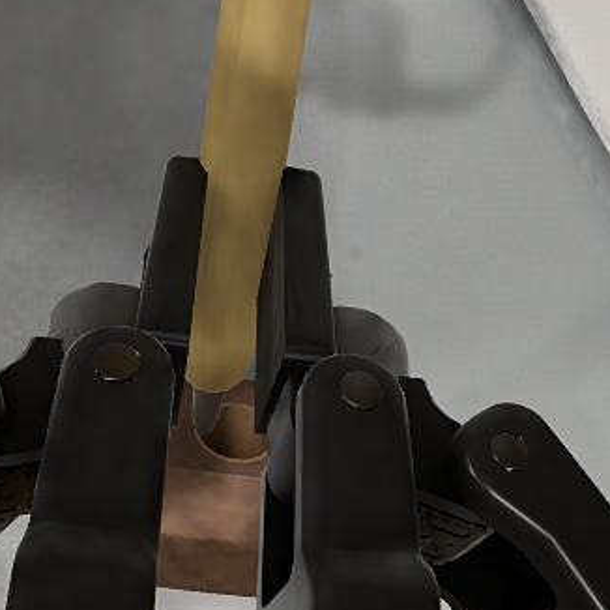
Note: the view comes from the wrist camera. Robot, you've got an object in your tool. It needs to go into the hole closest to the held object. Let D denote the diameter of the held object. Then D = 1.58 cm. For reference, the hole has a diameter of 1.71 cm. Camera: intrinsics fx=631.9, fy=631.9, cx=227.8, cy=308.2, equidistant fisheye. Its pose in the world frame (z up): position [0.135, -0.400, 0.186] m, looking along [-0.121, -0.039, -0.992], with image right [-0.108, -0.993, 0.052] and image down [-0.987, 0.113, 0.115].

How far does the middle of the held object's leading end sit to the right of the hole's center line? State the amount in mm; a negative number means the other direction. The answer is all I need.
-7.4

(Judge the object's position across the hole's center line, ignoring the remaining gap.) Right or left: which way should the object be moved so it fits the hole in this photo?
right

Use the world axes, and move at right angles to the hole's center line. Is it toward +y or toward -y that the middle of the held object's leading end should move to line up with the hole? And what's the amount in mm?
-y, 7.6 mm

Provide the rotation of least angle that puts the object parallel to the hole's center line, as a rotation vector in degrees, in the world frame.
[1, 5, 0]

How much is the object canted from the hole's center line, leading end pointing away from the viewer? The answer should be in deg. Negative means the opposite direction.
5.0

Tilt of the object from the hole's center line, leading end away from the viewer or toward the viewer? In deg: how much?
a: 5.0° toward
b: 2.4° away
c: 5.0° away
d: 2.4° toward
c

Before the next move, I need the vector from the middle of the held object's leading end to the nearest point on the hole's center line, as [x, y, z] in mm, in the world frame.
[-0.9, -7.6, -1.5]

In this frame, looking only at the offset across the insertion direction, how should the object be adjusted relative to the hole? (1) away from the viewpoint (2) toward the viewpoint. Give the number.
1

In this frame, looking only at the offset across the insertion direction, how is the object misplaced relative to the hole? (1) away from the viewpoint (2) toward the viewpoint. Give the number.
2
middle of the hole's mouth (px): (236, 431)
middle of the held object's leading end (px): (203, 429)
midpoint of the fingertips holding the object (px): (237, 205)
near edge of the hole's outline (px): (232, 459)
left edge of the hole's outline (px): (198, 425)
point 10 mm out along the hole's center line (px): (242, 398)
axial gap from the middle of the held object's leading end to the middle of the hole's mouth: 1.2 mm
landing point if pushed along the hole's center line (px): (202, 433)
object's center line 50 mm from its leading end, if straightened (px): (232, 224)
